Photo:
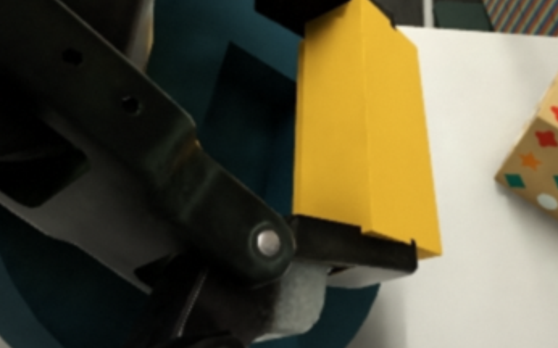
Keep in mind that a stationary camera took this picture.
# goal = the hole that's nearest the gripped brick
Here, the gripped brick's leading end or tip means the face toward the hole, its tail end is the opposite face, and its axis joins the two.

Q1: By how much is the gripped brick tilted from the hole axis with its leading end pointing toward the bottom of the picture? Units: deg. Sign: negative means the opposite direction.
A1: -7
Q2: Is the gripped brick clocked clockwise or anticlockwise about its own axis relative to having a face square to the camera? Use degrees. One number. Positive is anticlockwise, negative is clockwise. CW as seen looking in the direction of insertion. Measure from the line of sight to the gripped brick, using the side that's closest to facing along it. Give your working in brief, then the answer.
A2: Across its leading end, its midline runs from [326, 57] to [326, 252]
Square to the camera, that would run from [294, 45] to [359, 245]
So it's rolled about 30° clockwise
Answer: -30
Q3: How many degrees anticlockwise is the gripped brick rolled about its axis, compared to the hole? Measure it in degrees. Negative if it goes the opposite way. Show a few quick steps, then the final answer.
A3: Across its leading end, its midline runs from [326, 57] to [326, 252]
Matched to the hole, that would run from [335, 65] to [314, 247]
So it's rolled about 9° anticlockwise
Answer: 9
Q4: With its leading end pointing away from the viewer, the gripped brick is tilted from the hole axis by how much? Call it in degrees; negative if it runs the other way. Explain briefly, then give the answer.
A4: If it were straight, the gripped brick would be seen about 49° from end-on
It's seen about 56° from end-on
Its tail end leans 56 - 49 = 7° away from the viewer, so its leading end points toward the viewer
Answer: -7
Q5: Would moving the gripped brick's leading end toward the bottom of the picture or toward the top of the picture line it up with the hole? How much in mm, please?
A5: 7.7 mm up
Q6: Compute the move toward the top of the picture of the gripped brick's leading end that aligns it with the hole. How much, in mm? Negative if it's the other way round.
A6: 7.7
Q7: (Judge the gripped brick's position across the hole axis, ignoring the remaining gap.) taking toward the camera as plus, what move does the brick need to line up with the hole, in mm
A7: +7.0 mm
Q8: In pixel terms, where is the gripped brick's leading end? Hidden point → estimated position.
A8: [326, 143]
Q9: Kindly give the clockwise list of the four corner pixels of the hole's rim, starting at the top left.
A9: [229, 40], [309, 90], [277, 283], [162, 246]
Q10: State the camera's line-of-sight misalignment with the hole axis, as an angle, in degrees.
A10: 41
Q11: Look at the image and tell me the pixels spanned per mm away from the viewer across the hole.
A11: 2.8
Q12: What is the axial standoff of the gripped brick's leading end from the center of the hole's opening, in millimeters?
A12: 20.4
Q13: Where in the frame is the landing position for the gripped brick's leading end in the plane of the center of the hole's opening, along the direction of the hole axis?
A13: [280, 166]
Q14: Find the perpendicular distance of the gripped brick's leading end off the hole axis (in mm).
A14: 10.4
